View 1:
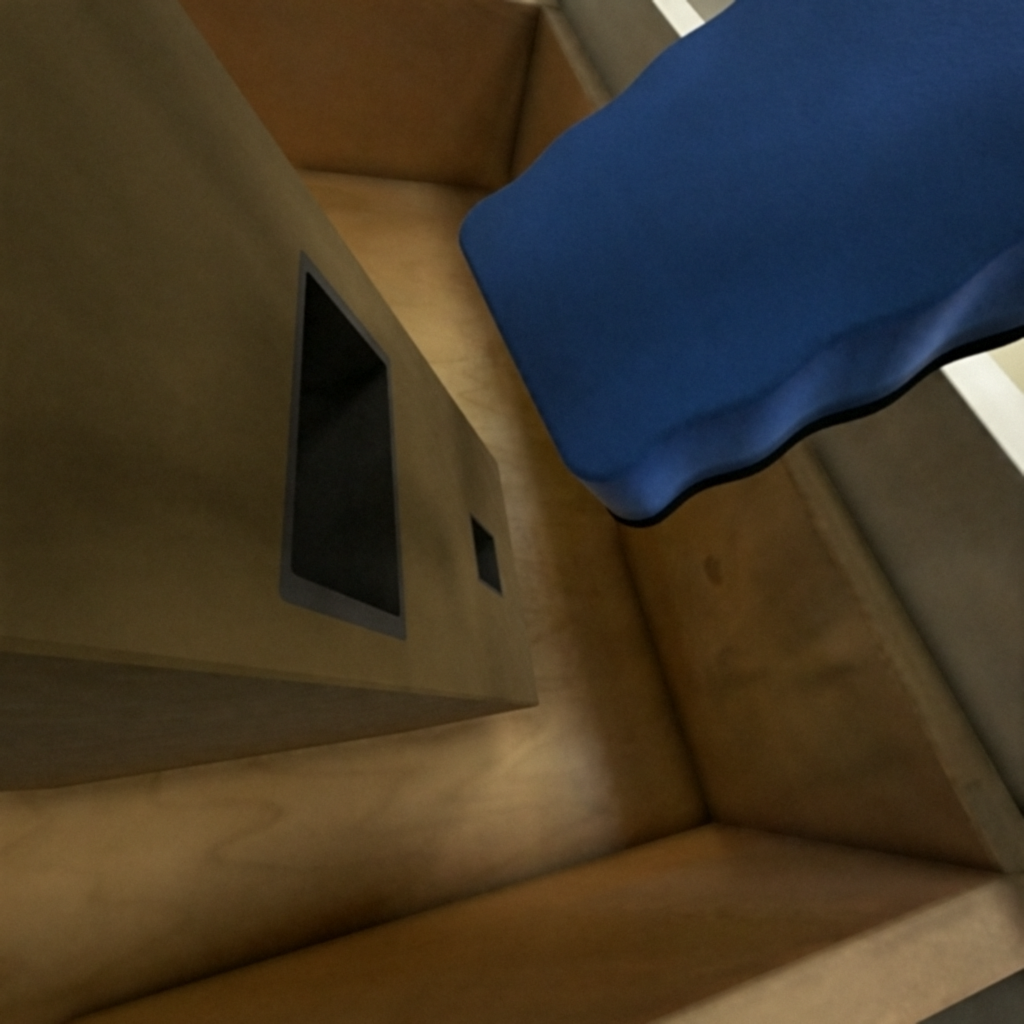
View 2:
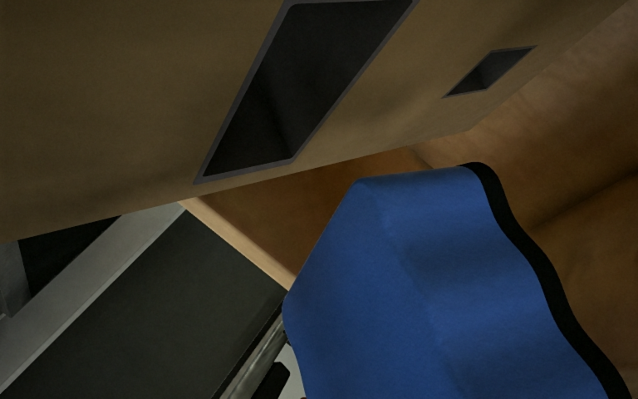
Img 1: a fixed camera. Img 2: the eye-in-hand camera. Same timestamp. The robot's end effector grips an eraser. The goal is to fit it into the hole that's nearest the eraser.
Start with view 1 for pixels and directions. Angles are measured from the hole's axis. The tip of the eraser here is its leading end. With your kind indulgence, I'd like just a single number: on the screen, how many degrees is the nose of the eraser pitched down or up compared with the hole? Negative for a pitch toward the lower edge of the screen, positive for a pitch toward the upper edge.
-13.9°
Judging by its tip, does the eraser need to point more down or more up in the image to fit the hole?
up
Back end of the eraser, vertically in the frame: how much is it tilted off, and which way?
13.9°, up
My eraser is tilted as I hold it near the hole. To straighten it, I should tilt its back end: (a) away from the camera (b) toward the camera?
a
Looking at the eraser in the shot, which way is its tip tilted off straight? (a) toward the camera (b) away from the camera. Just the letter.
b
